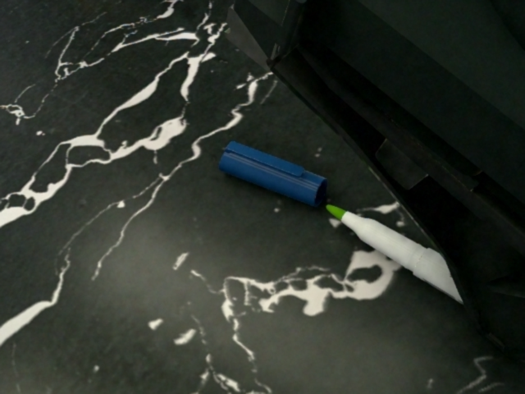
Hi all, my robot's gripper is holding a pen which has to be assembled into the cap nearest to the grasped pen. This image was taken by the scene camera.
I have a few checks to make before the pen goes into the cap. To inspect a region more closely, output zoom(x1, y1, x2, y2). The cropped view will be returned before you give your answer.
zoom(260, 130, 420, 290)
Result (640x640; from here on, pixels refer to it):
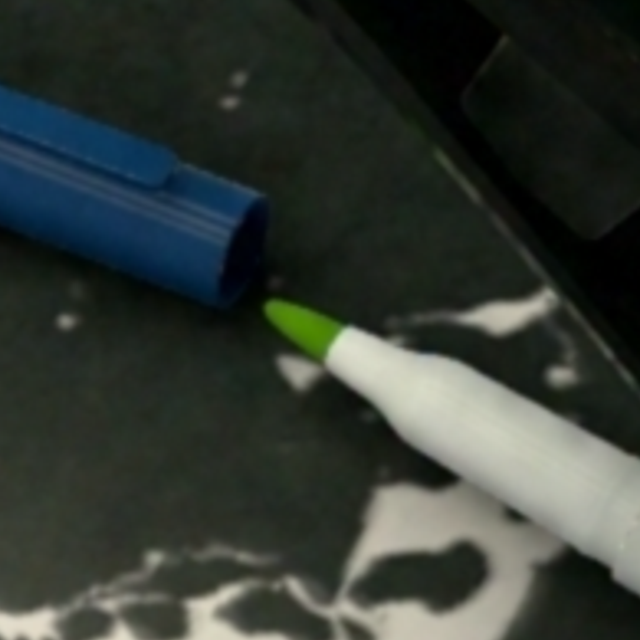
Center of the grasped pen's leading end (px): (266, 305)
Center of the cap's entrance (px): (243, 252)
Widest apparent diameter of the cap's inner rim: 103 px
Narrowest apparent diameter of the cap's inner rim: 30 px
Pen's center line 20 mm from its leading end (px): (462, 418)
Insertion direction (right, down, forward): [-0.86, -0.35, 0.38]
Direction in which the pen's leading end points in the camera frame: [-0.76, -0.47, 0.45]
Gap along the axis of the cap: 4.5 mm
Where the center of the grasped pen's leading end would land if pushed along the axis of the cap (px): (220, 287)
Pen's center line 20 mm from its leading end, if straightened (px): (481, 389)
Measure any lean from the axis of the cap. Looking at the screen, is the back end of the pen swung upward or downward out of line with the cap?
downward
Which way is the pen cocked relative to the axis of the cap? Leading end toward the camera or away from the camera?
Away
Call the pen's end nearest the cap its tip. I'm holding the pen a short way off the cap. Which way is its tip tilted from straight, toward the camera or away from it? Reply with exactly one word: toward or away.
away
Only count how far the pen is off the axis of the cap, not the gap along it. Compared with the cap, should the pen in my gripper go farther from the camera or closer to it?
It should go farther from the camera.
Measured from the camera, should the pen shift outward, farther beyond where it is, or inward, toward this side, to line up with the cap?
Outward
